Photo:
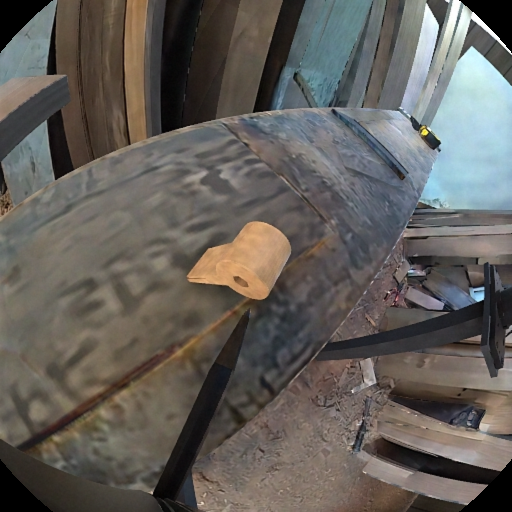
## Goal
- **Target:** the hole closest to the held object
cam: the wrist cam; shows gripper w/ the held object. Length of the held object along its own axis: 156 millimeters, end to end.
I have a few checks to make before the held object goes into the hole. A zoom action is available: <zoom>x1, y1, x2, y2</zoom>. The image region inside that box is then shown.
<zoom>190, 250, 320, 380</zoom>
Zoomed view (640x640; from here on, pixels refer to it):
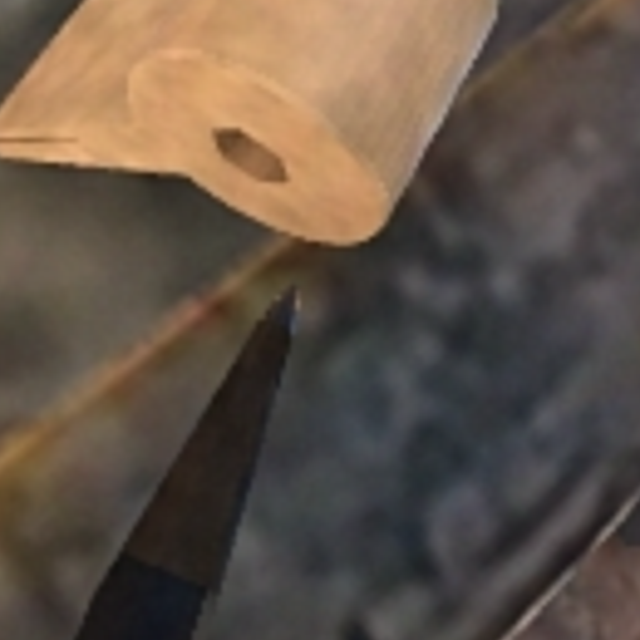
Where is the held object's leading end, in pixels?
[293, 286]
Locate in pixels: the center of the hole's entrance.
[250, 156]
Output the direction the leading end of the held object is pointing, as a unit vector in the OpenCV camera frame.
[0.36, -0.80, 0.48]
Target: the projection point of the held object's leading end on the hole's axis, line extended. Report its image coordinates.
[201, 233]
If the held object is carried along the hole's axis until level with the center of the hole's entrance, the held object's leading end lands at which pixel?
[339, 207]
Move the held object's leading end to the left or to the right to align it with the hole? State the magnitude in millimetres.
6.9 mm left
